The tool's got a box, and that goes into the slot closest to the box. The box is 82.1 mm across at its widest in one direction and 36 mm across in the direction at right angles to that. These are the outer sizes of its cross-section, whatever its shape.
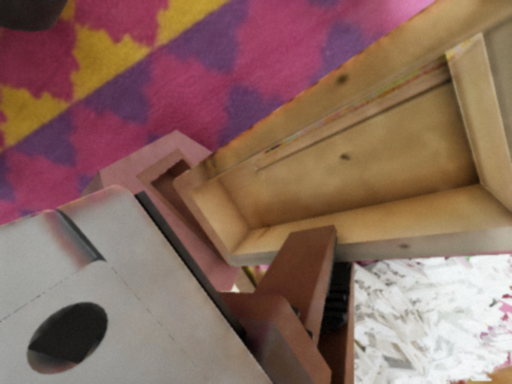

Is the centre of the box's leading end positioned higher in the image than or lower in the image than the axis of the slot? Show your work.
Leading end at (215, 214), slot at (203, 207)
Gap along the axis ≈ 12.1 mm
Pushed straight in, it lands at (207, 218)
Its miss has a component of 11.2 px down in the image
Scale that way ≈ 1.13 px/mm
Offset = 11.2 / 1.13 = 9.9 mm
So: lower

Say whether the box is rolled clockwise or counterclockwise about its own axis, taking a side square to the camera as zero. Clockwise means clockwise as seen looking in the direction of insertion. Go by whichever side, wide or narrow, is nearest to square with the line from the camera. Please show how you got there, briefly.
Across its leading end, its midline runs from (189, 175) to (239, 249)
Square to the camera, that would run from (202, 171) to (230, 258)
So it's rolled about 19° counterclockwise
So: counterclockwise

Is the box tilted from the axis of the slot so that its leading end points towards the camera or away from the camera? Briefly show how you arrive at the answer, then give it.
Leading end at (215, 214)
50 mm back along its center line: (260, 199)
If it were straight, that would be at (262, 196)
The difference has a component of 3.1 px towards the camera
At about 0.78 px/mm, that's 3.1 / 0.78 = 4.0 mm
Its back end leans asin(4.0 / 50) = 5° that way, so its leading end points away from the camera
So: away

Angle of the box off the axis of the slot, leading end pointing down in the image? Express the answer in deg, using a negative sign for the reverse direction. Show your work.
Leading end at (215, 214)
50 mm back along its center line: (260, 199)
If it were straight, that would be at (262, 196)
The difference has a component of 2.2 px down in the image
At about 1.45 px/mm, that's 2.2 / 1.45 = 1.5 mm
Its back end leans asin(1.5 / 50) = 2° that way, so its leading end points up in the image
So: -2

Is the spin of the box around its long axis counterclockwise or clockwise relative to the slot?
clockwise

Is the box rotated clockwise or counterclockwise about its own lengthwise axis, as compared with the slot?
clockwise
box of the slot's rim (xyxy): [149, 158, 240, 256]
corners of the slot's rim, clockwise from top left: (149, 182), (182, 158), (240, 224), (224, 256)
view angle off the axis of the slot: 40°
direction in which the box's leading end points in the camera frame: [-0.74, 0.28, 0.62]
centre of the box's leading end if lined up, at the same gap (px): (212, 203)
